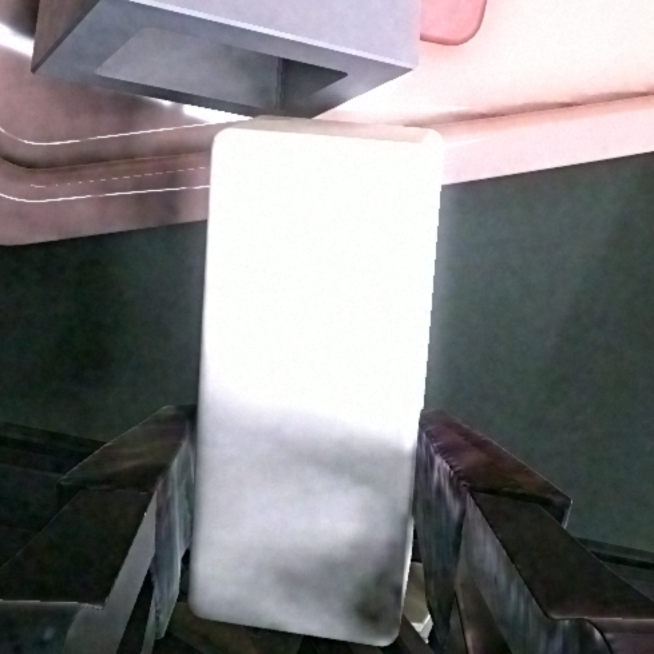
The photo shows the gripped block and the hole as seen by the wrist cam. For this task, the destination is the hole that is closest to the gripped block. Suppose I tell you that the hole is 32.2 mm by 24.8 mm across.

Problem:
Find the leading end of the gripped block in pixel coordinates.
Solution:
(335, 128)
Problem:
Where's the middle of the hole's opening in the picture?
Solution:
(219, 73)
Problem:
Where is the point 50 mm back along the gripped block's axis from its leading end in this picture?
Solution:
(313, 452)
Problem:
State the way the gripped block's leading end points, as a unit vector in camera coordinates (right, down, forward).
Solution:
[0.07, -0.99, -0.12]
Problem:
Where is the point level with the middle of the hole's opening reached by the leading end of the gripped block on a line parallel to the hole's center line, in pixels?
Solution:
(337, 74)
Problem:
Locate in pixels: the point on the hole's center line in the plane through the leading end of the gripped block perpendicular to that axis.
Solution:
(214, 126)
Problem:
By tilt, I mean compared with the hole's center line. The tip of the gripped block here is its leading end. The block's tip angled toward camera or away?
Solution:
toward
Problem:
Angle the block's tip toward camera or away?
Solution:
away
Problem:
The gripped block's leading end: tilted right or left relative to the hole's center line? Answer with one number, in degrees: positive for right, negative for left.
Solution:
-1
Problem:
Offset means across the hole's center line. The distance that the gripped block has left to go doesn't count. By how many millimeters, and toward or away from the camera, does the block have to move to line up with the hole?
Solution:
3.8 mm away from the camera.
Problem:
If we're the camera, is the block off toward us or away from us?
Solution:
toward us
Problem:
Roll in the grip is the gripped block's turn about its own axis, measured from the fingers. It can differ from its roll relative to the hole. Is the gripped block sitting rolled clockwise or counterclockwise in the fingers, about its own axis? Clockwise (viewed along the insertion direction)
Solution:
counterclockwise
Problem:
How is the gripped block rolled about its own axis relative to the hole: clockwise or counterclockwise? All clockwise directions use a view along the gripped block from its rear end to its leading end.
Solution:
counterclockwise
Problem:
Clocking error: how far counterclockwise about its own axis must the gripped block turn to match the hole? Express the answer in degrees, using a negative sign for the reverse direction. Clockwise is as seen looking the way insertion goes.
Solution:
-37
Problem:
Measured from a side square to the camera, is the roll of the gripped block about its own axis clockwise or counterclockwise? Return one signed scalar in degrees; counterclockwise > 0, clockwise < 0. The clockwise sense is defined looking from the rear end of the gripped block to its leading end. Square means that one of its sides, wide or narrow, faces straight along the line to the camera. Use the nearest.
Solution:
9
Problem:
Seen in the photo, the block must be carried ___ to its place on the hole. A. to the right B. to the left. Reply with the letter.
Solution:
B
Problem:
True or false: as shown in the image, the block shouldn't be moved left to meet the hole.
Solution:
False
